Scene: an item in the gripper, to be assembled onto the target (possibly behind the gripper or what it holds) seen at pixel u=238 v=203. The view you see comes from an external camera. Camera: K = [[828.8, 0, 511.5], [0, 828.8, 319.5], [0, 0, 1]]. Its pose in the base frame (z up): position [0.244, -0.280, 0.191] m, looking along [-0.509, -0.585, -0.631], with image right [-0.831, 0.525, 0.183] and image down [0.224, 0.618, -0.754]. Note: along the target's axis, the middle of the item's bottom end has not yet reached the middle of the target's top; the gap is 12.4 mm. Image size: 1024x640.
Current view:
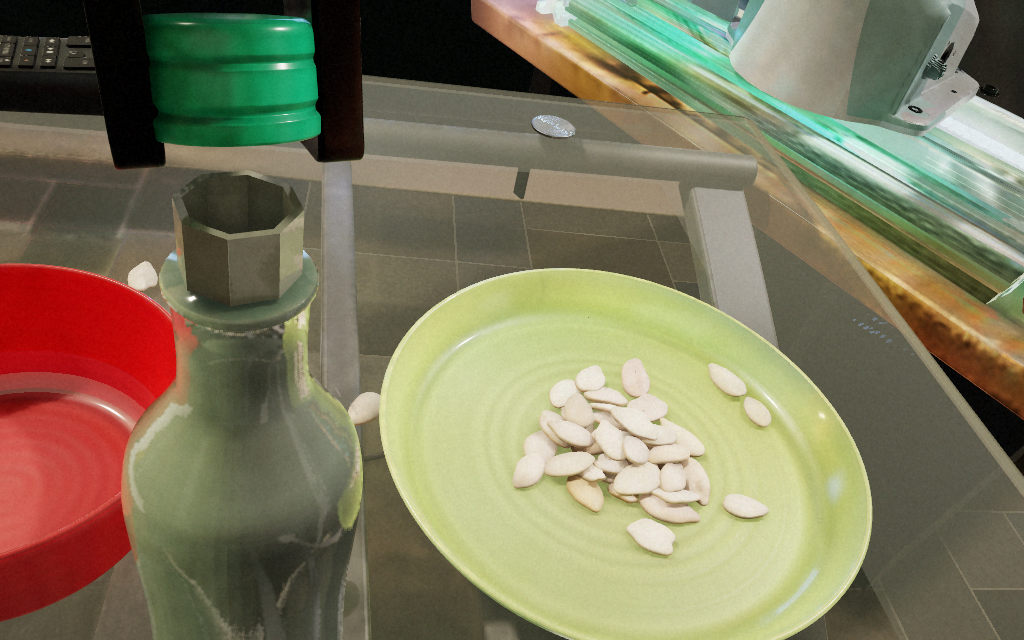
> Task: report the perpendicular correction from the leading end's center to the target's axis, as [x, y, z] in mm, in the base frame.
[0.0, 0.1, 0.0]
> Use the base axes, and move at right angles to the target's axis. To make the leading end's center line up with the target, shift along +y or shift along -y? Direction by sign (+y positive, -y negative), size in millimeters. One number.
0.1
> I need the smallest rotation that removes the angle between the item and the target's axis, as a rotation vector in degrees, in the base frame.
[-21, 3, 0]
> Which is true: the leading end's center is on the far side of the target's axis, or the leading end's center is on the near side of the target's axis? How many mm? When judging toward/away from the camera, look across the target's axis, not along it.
0.1 mm to the far side
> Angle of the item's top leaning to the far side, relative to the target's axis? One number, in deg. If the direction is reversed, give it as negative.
20
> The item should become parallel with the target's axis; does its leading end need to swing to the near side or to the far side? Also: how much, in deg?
20° to the far side
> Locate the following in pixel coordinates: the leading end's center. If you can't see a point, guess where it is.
(236, 133)
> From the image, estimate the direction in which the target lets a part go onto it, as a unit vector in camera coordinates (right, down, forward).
[-0.18, 0.75, 0.63]
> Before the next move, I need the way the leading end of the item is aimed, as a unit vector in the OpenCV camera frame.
[-0.02, 0.93, 0.36]
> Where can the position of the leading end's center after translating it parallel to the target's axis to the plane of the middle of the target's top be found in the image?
(238, 202)
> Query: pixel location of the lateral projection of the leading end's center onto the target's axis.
(236, 133)
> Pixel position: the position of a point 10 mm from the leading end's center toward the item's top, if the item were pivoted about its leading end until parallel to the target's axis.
(234, 71)
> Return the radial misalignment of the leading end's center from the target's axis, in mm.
0.1
